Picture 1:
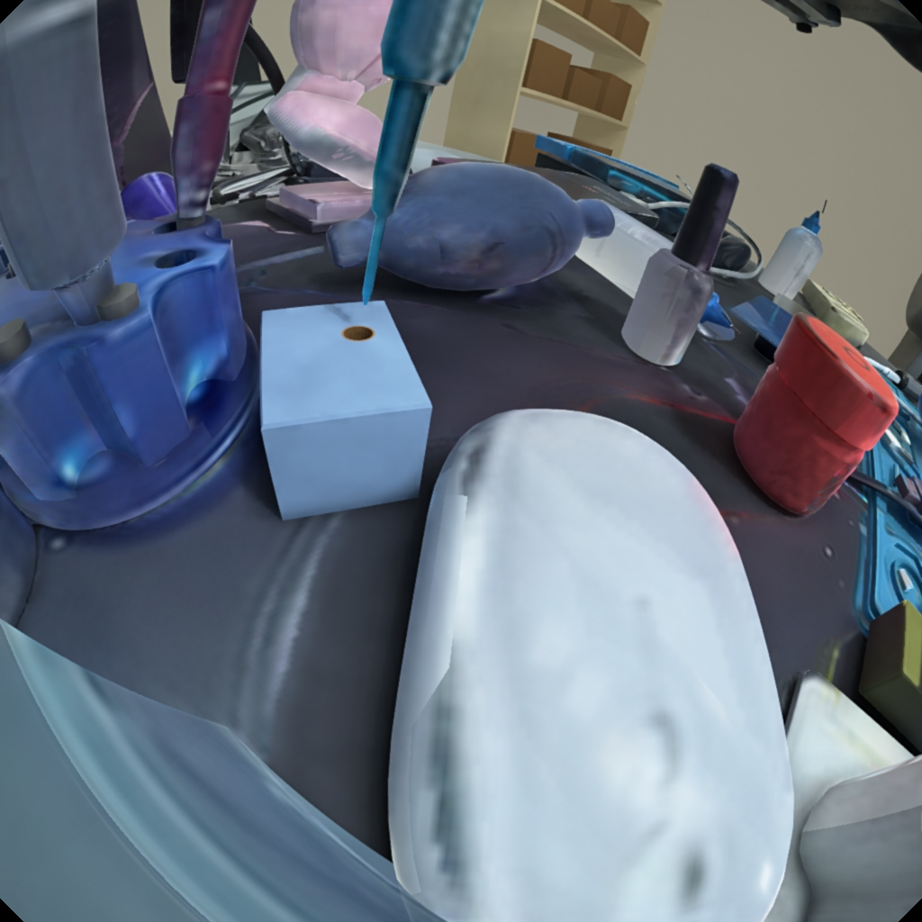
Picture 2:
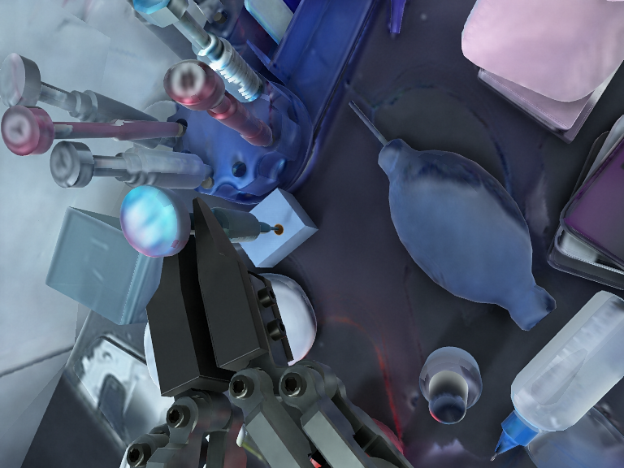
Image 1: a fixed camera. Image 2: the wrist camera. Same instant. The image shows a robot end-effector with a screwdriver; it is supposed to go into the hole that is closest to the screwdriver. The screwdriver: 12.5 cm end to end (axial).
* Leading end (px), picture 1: (365, 304)
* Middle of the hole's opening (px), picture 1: (358, 333)
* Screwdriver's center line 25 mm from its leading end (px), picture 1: (389, 177)
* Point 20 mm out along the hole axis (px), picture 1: (363, 235)
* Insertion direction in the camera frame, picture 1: [-0.17, 0.67, 0.72]
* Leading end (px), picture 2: (278, 228)
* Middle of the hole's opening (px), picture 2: (278, 229)
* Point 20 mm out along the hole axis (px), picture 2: (263, 226)
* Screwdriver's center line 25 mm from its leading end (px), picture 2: (263, 227)
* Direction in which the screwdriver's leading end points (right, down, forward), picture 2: [0.22, 0.01, 0.98]
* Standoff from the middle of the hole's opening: 5.4 mm
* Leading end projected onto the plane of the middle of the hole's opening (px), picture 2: (282, 229)
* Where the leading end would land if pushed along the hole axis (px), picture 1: (364, 328)
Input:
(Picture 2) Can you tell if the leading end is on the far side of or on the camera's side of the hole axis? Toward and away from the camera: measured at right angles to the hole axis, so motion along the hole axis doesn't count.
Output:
Camera's side
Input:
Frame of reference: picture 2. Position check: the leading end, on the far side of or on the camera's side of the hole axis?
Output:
Camera's side
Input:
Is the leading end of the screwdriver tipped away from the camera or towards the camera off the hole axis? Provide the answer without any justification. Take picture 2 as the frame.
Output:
Away
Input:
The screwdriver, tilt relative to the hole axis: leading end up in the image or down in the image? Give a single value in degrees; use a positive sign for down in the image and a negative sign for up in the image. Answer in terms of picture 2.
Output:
-2.8
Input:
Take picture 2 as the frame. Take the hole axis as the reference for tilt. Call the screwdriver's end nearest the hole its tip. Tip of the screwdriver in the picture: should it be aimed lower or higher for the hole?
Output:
lower
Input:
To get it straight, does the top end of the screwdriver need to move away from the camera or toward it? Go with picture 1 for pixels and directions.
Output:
Toward
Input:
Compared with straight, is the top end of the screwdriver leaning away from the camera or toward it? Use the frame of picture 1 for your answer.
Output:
Away
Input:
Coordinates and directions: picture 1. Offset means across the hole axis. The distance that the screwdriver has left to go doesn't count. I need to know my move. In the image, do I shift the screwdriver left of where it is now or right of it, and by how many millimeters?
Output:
Left of it, 1.1 mm
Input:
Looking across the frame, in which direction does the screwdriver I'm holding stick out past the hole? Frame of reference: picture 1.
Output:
To the right.
